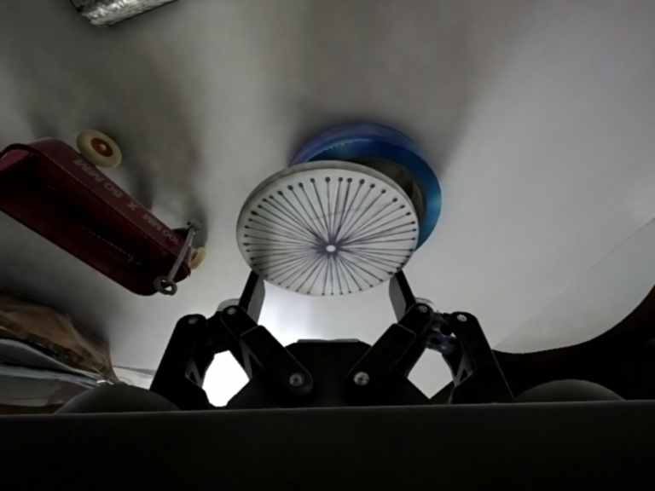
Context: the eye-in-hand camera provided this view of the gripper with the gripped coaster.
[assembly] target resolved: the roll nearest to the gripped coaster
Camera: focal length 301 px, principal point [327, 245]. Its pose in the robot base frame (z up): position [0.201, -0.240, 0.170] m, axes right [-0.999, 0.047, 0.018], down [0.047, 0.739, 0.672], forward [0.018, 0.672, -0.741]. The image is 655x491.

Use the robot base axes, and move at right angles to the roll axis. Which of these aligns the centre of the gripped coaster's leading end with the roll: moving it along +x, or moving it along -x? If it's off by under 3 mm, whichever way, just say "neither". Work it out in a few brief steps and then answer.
Move right ≈ 19.8 mm, along [-1.00, -0.06, 0.00]
Move to the far side ≈ -3.5 mm, along [-0.06, 1.00, 0.00]
x: 19.8 × -1.0 + -3.5 × -0.06 = -19.6 mm
So: -x
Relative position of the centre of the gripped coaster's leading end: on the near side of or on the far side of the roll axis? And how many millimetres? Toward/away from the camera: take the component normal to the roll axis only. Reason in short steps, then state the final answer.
Leading end at [327, 237], roll at [359, 218]
Gap along the axis ≈ 10.3 mm
Pushed straight on, it lands at [327, 226]
Its miss has a component of 4.6 px to the far side
Scale that way ≈ 1.3 px/mm
Offset = 4.6 / 1.3 = 3.5 mm
So: 3.5 mm to the far side
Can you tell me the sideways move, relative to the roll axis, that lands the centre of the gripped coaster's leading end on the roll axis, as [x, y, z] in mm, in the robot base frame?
[-19.6, -4.7, 0.0]
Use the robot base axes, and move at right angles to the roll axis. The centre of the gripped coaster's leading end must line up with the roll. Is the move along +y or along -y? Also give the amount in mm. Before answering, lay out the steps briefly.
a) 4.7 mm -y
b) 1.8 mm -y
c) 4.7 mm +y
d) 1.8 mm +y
Move right ≈ 19.8 mm, along [-1.00, -0.06, 0.00]
Move to the far side ≈ -3.5 mm, along [-0.06, 1.00, 0.00]
y: 19.8 × -0.06 + -3.5 × 1.0 = -4.7 mm
So: a
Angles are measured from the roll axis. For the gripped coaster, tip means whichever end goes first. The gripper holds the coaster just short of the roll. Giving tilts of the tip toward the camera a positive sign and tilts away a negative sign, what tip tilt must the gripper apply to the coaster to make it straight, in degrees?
-4°
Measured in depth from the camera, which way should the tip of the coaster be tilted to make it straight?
Away from the camera
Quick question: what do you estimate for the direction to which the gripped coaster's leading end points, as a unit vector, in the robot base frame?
[0.00, -0.07, -1.00]
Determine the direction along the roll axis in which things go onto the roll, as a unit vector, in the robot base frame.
[0.00, 0.00, -1.00]
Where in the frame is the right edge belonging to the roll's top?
[441, 210]
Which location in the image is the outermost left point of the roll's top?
[279, 226]
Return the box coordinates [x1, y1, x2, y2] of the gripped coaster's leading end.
[238, 158, 415, 288]
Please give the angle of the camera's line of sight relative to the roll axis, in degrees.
38
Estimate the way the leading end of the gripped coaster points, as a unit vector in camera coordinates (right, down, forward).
[-0.02, -0.72, 0.69]
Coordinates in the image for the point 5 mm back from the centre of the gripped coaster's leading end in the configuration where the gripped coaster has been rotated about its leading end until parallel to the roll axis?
[327, 242]
